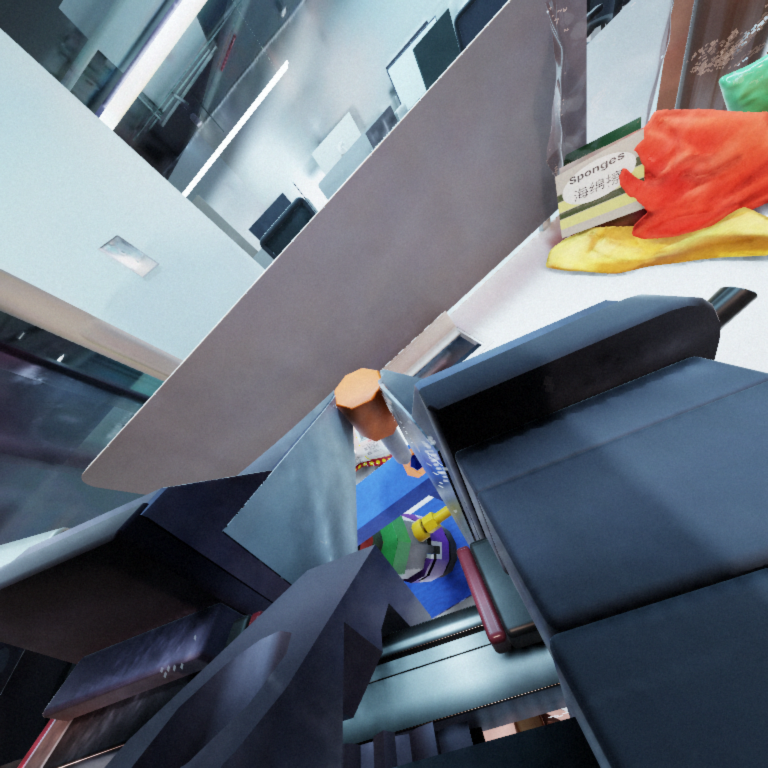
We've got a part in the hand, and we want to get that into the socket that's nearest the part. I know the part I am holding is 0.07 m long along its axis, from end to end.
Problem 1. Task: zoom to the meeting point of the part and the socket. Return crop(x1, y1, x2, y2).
crop(330, 390, 460, 520)
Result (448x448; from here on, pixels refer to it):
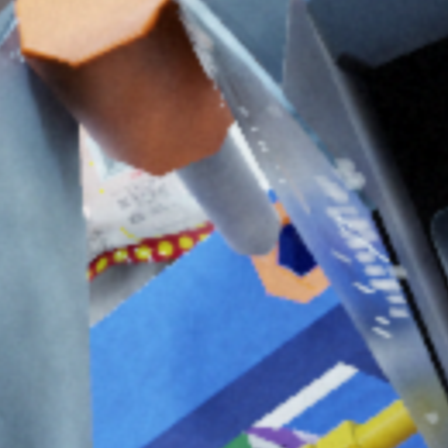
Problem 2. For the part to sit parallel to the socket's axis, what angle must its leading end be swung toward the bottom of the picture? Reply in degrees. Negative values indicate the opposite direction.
-12
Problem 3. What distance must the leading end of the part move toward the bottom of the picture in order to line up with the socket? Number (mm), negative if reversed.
-3.0
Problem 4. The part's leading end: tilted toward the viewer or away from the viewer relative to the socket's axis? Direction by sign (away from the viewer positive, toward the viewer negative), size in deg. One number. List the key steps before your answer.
Leading end at (260, 239)
50 mm back along its center line: (157, 83)
If it were straight, that would be at (65, 127)
The difference has a component of 44.8 px toward the viewer
At about 4.91 px/mm, that's 44.8 / 4.91 = 9.1 mm
Its back end leans asin(9.1 / 50) = 10° that way, so its leading end points away from the viewer
So: 10
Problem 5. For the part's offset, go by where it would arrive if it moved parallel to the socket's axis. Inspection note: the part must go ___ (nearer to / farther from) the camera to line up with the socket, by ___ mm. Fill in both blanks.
Farther from, 9.2 mm
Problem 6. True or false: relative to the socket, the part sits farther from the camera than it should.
False
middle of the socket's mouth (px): (299, 243)
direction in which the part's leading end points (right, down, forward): [0.33, 0.64, 0.70]
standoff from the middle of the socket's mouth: 25.3 mm
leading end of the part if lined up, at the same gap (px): (232, 202)
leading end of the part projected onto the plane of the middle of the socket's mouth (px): (327, 278)
